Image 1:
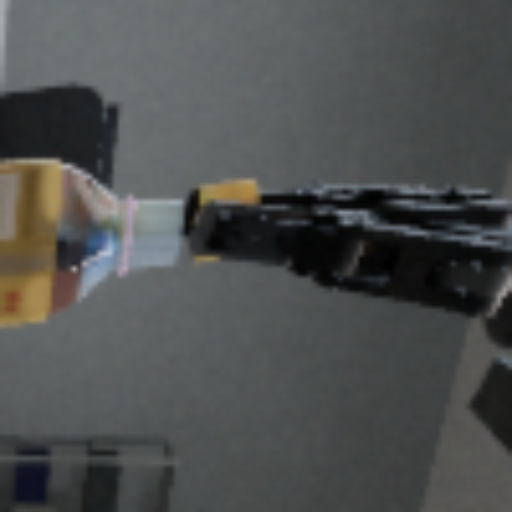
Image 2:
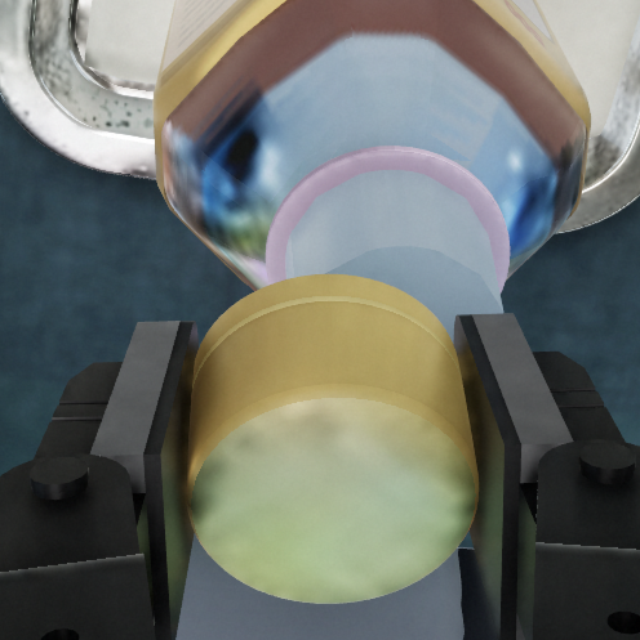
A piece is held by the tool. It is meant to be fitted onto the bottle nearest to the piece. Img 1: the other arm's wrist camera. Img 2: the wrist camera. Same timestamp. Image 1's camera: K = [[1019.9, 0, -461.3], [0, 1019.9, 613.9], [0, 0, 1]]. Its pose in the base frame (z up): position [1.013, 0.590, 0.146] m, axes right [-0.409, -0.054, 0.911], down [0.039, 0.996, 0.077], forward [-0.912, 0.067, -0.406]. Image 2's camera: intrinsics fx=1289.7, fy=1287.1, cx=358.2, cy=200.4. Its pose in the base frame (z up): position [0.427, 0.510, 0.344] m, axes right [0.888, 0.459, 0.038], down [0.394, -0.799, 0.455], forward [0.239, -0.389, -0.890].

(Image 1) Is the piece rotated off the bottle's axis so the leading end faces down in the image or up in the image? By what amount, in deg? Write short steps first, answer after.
Leading end at (195, 225)
10 mm back along its center line: (222, 221)
If it were straight, that would be at (222, 223)
The difference has a component of 1.9 px up in the image
At about 2.43 px/mm, that's 1.9 / 2.43 = 0.8 mm
Its back end leans asin(0.8 / 10) = 5° that way, so its leading end points down in the image
Final answer: down, 5°
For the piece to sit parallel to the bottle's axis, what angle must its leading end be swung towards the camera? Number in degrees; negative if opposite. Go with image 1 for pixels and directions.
+2
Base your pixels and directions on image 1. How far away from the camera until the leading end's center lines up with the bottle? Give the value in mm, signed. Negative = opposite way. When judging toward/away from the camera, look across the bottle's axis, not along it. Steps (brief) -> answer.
Image 1: leading end at (195, 225), bottle at (177, 232)
Image 2: leading end at (326, 381), bottle at (399, 340)
Let g be the gap along the axis, d the offset away from image 1's camera, and s the offset downward in image 1
s ≈ -2.4 mm
In image 1 it looks 6.6 mm out along the axis: 0.99 g - 0.11 d = 6.6
In image 2 it looks -9.3 mm across the axis (right is positive): -0.95 d + 0.3 s = -9.3
Solving: g = 7.7 mm, d = 9.0 mm
Final answer: -9.0
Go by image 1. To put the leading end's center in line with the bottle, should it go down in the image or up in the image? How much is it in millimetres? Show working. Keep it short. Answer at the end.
Leading end at (195, 225), bottle at (177, 232)
Gap along the axis ≈ 7.7 mm
Pushed straight on, it lands at (175, 226)
Its miss has a component of 5.8 px up in the image
Scale that way ≈ 2.4 px/mm
Offset = 5.8 / 2.4 = 2.4 mm
Final answer: down, 2.4 mm
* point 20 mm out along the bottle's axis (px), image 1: (231, 228)
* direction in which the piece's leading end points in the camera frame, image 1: [-0.89, -0.01, 0.45]
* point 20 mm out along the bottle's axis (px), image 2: (410, 438)
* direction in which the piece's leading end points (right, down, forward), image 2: [-0.05, -0.53, 0.85]
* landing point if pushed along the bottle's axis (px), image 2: (325, 345)
